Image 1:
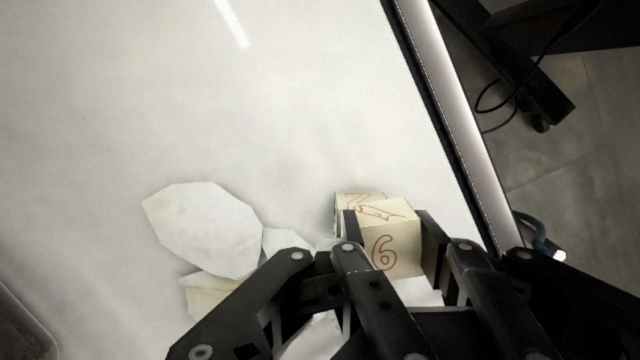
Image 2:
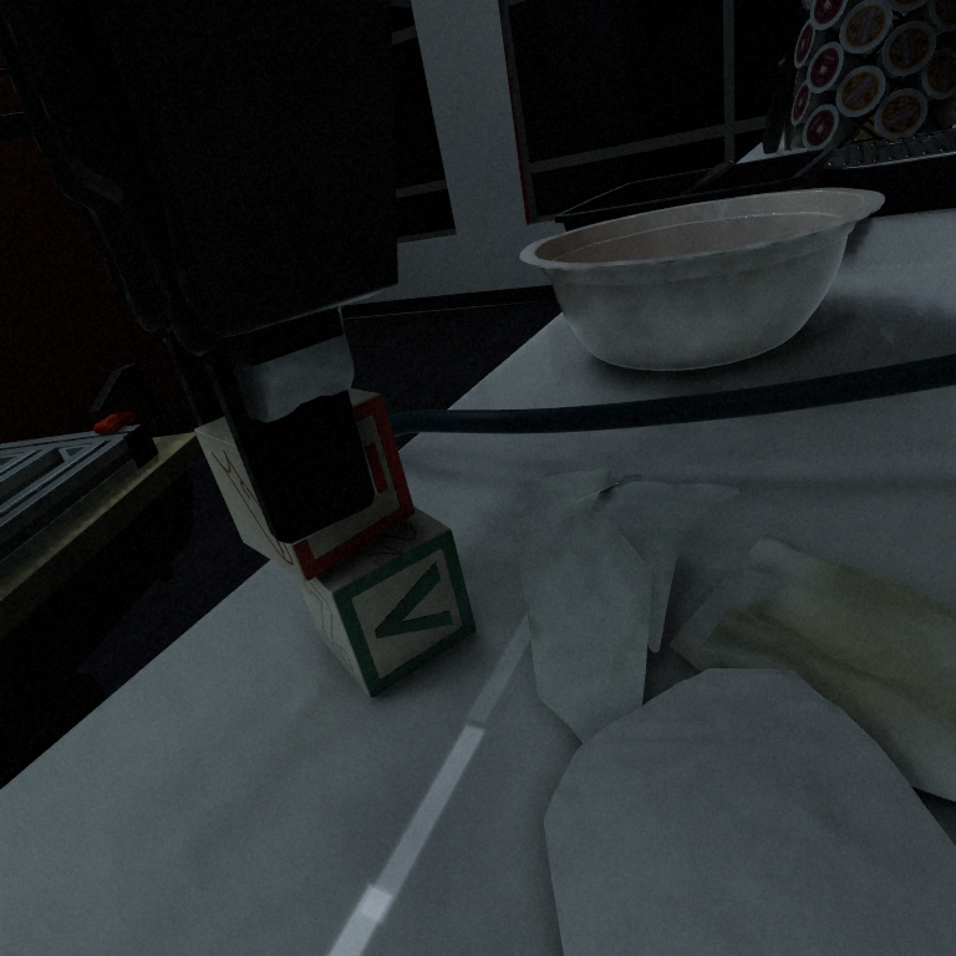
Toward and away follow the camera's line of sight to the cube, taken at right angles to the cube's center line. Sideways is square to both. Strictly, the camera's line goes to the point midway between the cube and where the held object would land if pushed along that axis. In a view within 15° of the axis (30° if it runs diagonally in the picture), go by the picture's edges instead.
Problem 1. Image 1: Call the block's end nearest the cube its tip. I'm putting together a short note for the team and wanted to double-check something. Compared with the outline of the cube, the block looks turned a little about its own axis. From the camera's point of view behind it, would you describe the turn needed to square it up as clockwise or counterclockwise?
Clockwise

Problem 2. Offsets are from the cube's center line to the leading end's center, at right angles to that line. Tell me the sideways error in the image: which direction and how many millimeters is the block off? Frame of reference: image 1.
Right, 8.6 mm

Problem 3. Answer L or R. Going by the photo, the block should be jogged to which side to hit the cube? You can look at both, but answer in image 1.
L

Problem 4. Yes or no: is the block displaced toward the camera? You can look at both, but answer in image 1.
Yes
